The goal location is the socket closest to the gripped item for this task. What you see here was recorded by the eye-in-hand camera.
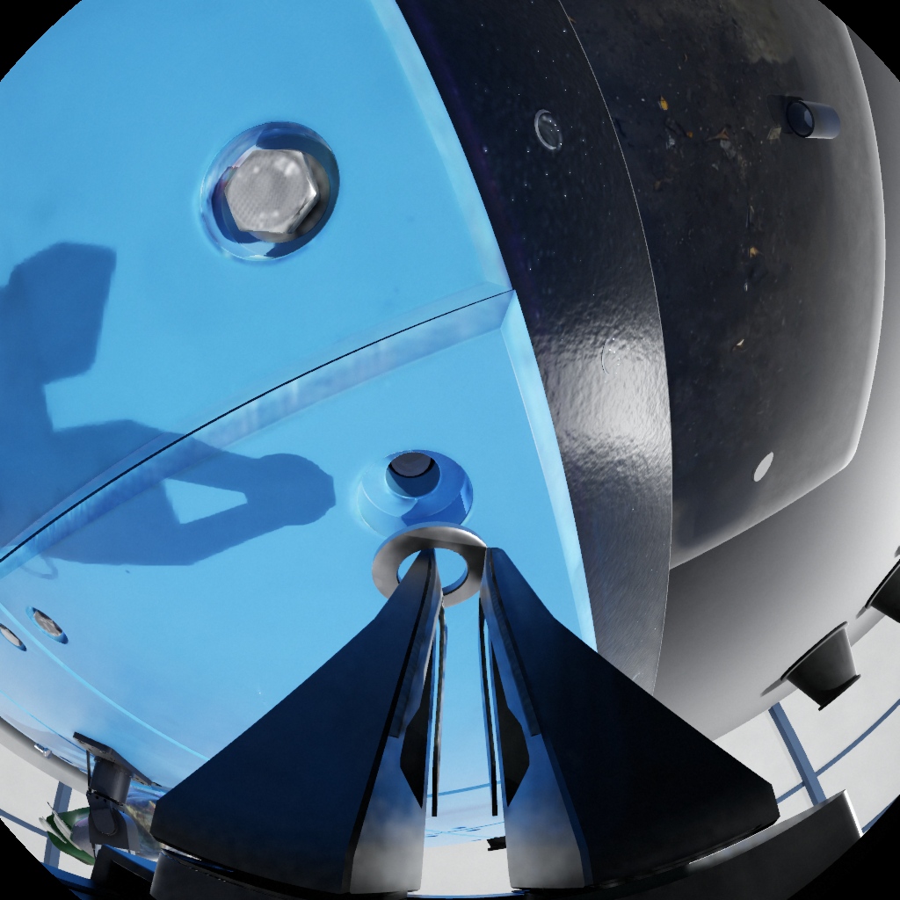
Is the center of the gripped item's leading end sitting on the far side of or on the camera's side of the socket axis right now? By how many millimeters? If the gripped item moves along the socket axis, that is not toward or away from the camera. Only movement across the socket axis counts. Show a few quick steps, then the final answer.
Leading end at (431, 566), socket at (415, 500)
Gap along the axis ≈ 40.9 mm
Pushed straight in, it lands at (420, 477)
Its miss has a component of 22.5 px towards the camera
Scale that way ≈ 2.41 px/mm
Offset = 22.5 / 2.41 = 9.3 mm
=> 9.3 mm to the camera's side
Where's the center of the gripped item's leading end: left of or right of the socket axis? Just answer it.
right
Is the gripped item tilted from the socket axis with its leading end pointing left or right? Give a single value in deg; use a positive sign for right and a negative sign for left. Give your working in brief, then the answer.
Leading end at (431, 566)
10 mm back along its center line: (436, 596)
If it were straight, that would be at (436, 596)
The difference has a component of 0.3 px right
At about 4.31 px/mm, that's 0.3 / 4.31 = 0.1 mm
Its rear end leans asin(0.1 / 10) = 1° that way, so its leading end points left
=> -1
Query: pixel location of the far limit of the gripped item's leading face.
(435, 603)
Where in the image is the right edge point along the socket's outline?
(472, 494)
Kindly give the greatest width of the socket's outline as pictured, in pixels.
115
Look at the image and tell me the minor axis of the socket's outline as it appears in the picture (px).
92
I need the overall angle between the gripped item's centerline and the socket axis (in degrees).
1
